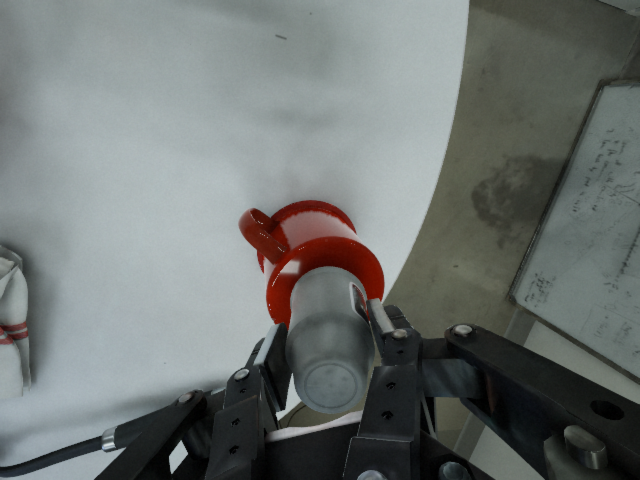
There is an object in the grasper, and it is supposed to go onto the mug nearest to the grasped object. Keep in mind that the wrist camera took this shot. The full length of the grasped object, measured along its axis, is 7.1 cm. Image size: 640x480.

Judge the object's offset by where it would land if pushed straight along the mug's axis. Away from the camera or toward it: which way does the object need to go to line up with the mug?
away

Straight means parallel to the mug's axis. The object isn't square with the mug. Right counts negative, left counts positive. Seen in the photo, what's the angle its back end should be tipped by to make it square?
-9°

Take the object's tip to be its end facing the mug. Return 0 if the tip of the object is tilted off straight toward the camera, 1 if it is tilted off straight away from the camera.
1

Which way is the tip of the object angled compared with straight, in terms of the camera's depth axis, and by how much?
Away from the camera, 11°

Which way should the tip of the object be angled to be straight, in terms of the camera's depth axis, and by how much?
Toward the camera, 11°
